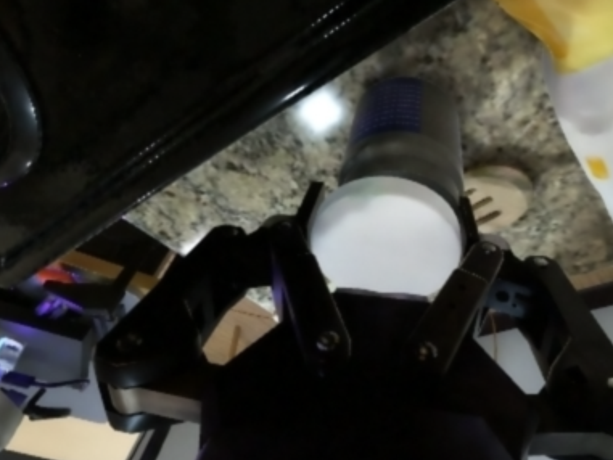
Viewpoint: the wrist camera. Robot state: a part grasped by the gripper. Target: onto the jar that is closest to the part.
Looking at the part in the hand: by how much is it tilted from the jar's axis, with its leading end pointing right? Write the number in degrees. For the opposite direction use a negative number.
0

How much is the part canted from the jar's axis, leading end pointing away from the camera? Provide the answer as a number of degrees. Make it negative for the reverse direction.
+7

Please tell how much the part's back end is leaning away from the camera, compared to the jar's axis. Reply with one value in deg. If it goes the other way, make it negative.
-7

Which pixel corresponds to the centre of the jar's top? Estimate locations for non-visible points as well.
[398, 216]

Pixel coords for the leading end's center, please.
[387, 234]

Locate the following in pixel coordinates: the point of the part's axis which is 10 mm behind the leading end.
[385, 251]

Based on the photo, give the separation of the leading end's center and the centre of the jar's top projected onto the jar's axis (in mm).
11 mm

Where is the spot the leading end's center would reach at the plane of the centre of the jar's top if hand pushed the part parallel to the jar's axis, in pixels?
[389, 215]

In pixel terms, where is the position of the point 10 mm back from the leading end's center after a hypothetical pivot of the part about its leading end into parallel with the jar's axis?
[384, 253]
